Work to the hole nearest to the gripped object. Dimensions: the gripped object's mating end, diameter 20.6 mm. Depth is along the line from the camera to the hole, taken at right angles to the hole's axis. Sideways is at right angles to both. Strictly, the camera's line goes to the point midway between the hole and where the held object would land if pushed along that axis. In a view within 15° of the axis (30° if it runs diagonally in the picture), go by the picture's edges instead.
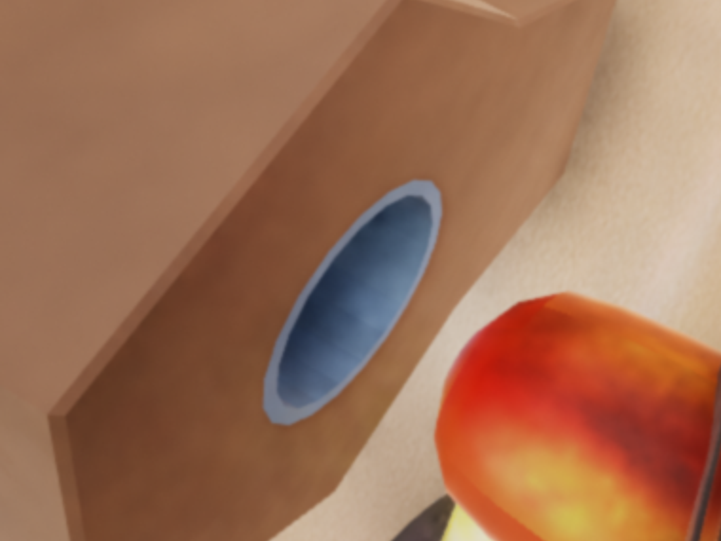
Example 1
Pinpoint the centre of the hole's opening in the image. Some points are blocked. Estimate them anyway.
[361, 300]
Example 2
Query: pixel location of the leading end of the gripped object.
[466, 360]
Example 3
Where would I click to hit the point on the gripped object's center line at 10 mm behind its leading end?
[576, 427]
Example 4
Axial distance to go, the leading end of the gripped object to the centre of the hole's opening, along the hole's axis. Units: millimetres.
15 mm
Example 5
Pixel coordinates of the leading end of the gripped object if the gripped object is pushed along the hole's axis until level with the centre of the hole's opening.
[304, 268]
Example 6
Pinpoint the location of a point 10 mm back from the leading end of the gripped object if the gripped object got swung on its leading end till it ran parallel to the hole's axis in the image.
[579, 424]
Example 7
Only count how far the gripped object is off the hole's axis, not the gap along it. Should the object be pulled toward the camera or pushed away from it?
pushed
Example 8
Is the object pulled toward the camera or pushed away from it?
pulled
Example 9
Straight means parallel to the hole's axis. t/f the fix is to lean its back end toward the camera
false
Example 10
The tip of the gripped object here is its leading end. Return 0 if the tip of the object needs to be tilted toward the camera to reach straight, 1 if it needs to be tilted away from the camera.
0
